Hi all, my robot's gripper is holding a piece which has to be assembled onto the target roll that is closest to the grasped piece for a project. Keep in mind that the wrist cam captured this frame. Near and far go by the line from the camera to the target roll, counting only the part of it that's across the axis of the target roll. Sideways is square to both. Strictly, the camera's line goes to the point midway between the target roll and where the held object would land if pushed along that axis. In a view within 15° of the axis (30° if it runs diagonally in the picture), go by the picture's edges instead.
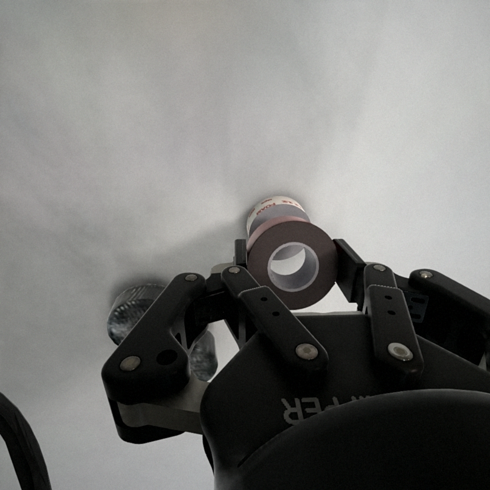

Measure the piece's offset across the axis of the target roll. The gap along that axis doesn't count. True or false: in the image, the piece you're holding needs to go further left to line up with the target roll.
False

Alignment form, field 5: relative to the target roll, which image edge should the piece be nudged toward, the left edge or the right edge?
Right edge

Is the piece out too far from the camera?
Yes

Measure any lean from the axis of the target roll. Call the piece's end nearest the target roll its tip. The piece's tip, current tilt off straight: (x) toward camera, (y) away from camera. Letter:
y

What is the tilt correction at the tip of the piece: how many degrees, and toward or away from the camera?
18° toward the camera
